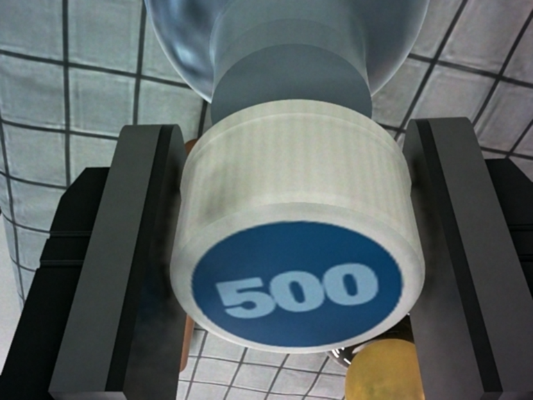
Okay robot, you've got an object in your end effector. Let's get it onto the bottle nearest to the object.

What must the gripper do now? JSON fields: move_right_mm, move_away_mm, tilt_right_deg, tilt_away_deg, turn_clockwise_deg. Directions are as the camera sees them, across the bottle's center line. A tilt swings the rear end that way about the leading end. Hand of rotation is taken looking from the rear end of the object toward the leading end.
{"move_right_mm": -0.2, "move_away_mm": -2.0, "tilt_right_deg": 1, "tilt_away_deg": -1, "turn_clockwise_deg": 0}
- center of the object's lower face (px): (294, 191)
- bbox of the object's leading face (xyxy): [182, 98, 409, 262]
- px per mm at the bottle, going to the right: 6.4
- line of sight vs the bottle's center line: 36°
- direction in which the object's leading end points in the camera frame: [0.02, -0.71, 0.71]
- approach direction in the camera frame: [0.01, -0.70, 0.71]
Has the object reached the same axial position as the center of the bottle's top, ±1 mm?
no
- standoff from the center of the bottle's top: 14.8 mm
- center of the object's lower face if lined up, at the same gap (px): (293, 181)
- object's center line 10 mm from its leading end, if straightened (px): (296, 246)
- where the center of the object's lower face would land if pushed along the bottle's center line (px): (292, 126)
